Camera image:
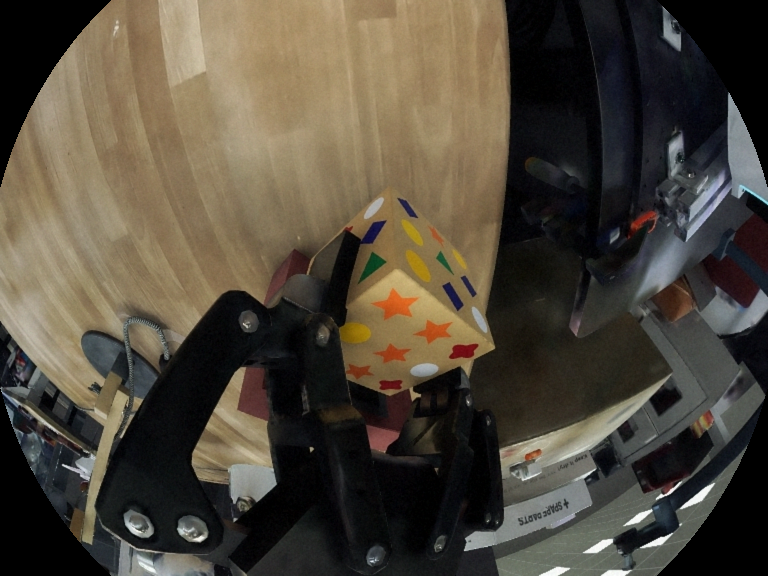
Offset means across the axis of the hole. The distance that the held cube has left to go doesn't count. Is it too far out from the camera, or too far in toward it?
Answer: Too far in toward the camera, 11 mm.
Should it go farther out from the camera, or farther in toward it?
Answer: Farther out from the camera, 11 mm.
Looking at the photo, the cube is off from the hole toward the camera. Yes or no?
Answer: Yes
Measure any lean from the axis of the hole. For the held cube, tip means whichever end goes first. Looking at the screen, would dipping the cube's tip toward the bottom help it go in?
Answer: Yes
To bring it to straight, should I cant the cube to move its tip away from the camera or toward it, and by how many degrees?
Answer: Tip toward the camera, 7°
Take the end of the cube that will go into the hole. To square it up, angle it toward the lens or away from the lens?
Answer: Toward the lens
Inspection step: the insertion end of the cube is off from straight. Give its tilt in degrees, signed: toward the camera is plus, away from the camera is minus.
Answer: -7°
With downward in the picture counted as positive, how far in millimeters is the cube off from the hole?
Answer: -6 mm
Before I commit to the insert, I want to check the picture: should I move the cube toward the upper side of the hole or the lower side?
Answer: Move it toward the lower side in the picture.
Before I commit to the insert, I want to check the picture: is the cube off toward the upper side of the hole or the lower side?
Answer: It's off toward the upper side in the picture.
